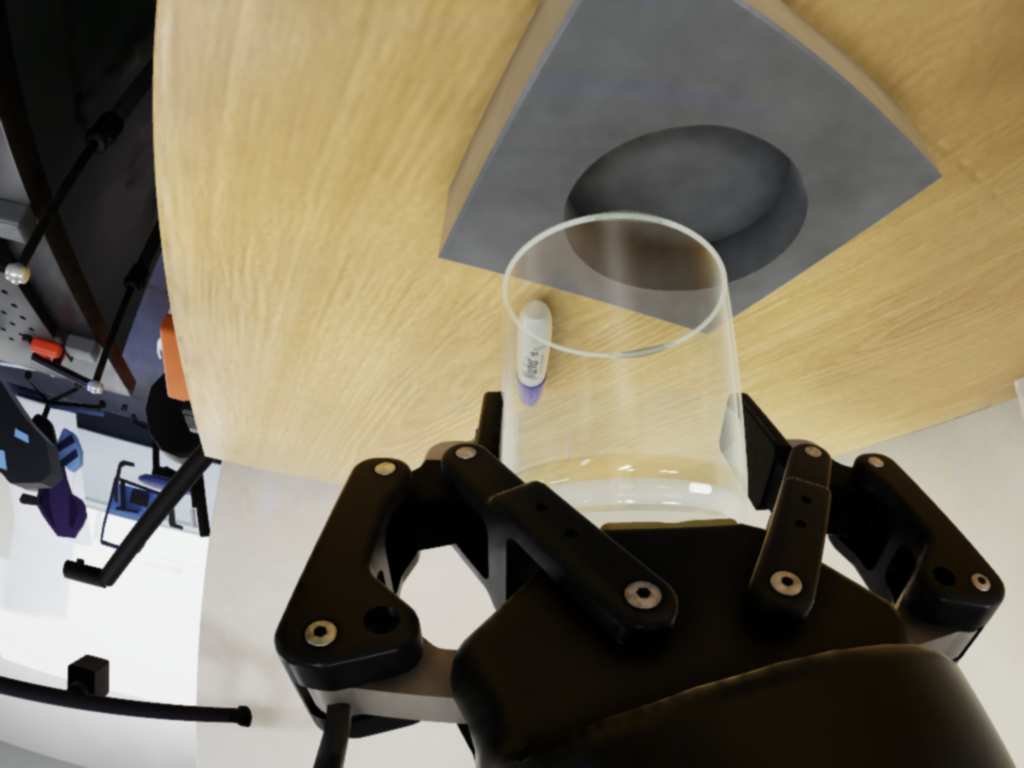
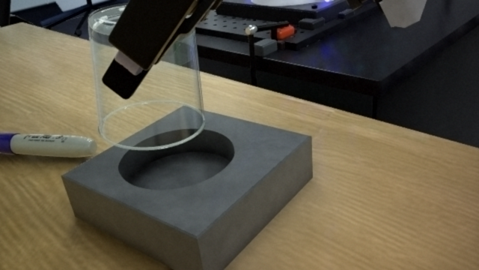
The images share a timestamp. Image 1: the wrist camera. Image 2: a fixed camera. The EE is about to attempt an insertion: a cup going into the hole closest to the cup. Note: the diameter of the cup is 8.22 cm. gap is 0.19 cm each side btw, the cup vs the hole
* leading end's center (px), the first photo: [616, 293]
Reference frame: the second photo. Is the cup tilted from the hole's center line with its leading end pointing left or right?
left
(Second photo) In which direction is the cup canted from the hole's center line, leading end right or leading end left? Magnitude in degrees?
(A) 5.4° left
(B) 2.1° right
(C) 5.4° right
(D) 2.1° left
A
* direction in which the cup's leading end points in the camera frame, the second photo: [0.00, 0.88, 0.48]
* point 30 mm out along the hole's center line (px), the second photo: [169, 120]
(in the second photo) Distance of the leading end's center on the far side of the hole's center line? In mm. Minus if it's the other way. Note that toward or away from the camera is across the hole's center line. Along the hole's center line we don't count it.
+32
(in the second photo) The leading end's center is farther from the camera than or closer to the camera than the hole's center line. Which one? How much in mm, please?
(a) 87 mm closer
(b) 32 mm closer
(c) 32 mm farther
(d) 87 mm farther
c
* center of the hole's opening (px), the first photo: [689, 222]
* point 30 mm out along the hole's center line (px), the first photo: [702, 296]
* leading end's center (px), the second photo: [153, 125]
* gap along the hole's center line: 14 mm
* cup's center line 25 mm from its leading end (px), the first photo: [619, 351]
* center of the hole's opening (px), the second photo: [177, 156]
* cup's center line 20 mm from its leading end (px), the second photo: [150, 101]
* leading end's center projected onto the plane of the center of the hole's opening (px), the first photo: [614, 262]
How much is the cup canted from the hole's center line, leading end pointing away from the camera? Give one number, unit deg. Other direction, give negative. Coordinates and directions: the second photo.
+1.9
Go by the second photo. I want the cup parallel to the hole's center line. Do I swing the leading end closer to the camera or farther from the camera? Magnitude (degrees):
1.9° closer
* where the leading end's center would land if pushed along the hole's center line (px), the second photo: [156, 140]
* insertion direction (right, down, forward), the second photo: [0.10, 0.88, 0.47]
